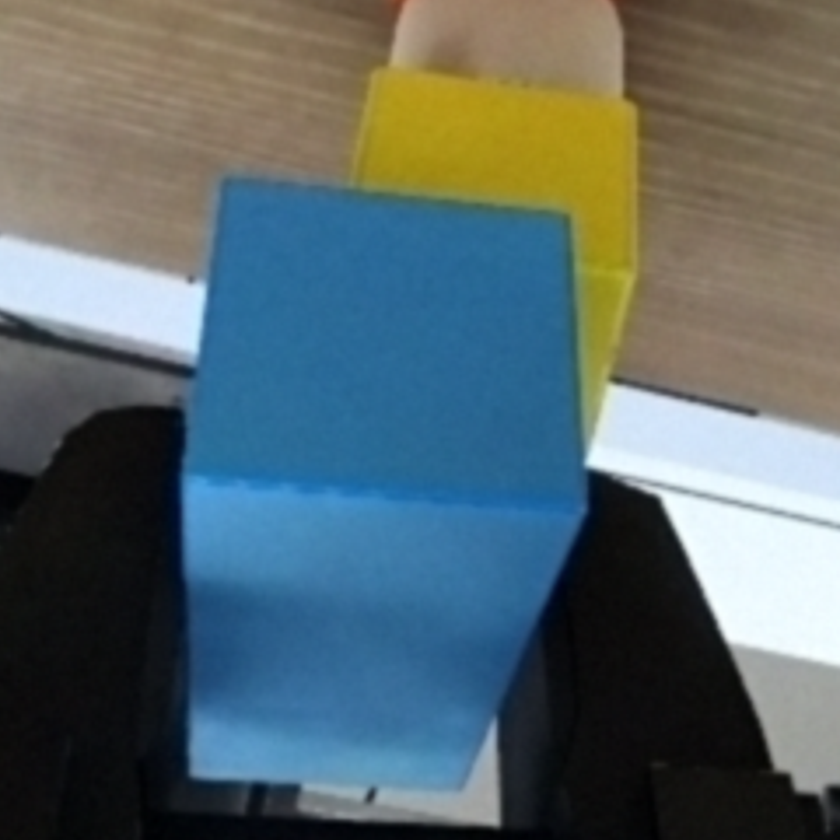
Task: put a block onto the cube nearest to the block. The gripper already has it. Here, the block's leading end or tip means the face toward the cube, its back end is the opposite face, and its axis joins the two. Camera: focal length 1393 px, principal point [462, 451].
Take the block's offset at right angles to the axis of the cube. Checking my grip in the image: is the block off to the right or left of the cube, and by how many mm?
Left, 10 mm
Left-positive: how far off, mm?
10 mm
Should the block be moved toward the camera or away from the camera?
toward the camera
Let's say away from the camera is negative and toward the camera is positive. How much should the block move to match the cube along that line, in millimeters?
+2 mm
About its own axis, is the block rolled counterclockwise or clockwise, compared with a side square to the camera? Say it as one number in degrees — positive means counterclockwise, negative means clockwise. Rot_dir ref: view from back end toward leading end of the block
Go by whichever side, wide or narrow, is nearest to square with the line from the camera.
-4
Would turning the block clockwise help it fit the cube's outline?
No.
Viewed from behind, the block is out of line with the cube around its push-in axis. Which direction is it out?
Clockwise
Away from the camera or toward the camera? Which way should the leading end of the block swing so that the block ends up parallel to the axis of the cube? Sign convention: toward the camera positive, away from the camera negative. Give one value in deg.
-8
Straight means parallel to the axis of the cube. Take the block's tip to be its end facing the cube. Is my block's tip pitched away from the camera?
No.
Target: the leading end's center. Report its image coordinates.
[367, 400]
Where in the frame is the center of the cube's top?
[472, 359]
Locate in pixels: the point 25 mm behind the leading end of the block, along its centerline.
[357, 622]
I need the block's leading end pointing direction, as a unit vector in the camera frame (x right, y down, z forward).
[0.00, -0.84, 0.55]
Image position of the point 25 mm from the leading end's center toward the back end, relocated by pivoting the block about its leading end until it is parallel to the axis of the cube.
[331, 600]
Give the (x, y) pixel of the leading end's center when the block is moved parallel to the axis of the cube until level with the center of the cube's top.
[374, 360]
